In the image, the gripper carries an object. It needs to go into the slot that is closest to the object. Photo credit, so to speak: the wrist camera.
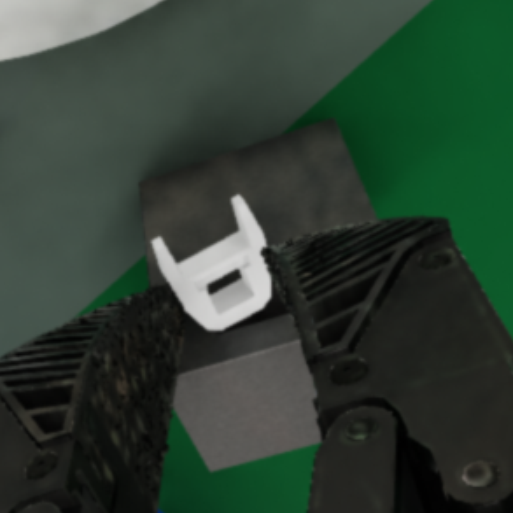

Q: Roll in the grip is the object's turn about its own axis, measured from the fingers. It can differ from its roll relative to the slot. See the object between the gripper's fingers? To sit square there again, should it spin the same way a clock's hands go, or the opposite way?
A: It should spin the same way as a clock's hands, by 15°.

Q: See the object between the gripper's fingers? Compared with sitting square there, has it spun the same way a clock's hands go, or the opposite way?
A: It has spun the opposite way to a clock's hands, by 15°.

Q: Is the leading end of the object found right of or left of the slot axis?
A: Left

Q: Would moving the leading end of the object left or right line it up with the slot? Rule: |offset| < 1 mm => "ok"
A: Right

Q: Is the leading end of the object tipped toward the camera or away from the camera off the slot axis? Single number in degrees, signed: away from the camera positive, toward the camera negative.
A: 4

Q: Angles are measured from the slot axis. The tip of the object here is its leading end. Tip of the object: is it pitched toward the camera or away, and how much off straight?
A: Away, 4°

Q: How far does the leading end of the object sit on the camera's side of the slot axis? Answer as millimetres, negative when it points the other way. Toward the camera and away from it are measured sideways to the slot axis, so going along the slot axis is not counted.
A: 0

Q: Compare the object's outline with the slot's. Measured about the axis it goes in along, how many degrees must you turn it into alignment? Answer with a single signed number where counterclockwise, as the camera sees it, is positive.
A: -15 degrees

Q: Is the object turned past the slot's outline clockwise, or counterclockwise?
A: counterclockwise
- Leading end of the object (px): (236, 311)
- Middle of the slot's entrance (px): (258, 306)
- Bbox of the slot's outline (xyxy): [205, 277, 314, 336]
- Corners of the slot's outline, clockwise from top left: (205, 307), (306, 277), (314, 305), (210, 336)
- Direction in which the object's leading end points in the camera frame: [0.30, 0.59, 0.75]
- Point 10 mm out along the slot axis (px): (247, 278)
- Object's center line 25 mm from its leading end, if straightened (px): (206, 236)
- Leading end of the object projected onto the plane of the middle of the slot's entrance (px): (238, 315)
